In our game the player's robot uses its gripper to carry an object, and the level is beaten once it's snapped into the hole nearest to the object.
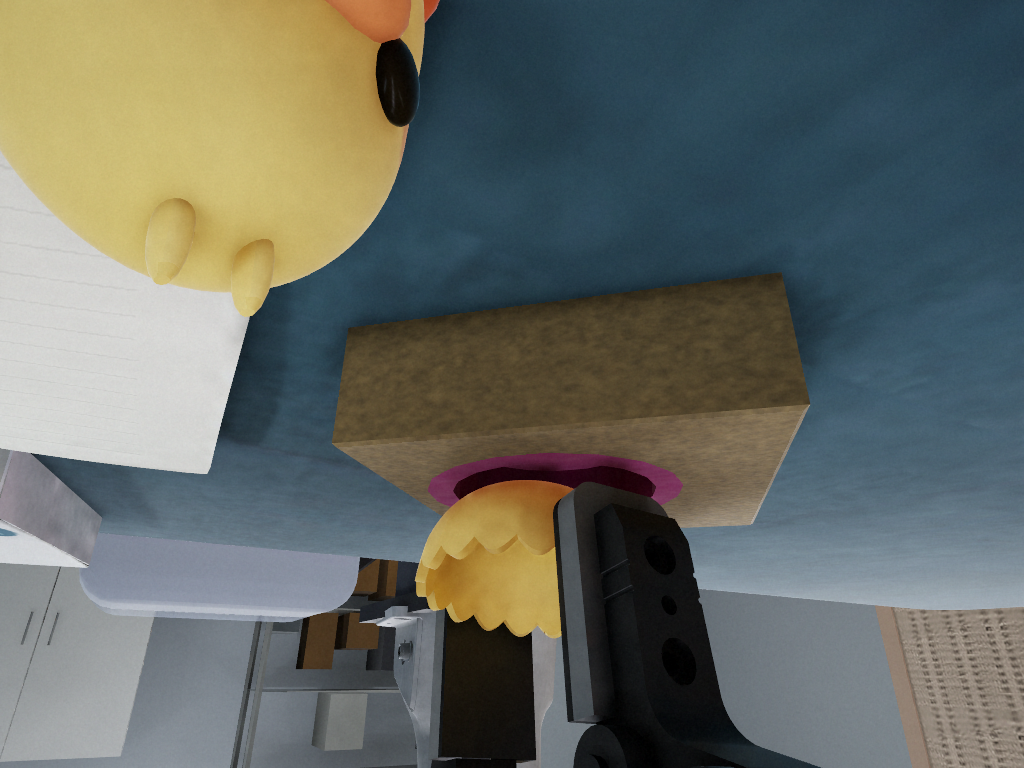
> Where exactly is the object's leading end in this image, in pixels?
(533, 509)

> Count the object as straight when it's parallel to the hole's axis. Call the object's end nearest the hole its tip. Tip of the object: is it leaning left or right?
Right.

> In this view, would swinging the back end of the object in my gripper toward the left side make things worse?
Yes

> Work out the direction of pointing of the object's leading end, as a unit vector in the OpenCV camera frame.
[0.08, -0.76, 0.65]

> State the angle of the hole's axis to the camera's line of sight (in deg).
75°

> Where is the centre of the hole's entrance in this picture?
(553, 493)

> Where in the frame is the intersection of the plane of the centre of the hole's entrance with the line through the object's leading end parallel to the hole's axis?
(533, 493)

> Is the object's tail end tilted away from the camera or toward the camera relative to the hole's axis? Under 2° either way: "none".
Toward

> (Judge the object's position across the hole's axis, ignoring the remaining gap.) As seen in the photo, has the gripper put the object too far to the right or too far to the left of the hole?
It has put it too far to the left.

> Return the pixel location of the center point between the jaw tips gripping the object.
(539, 568)

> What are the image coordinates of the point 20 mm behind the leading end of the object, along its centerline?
(527, 597)
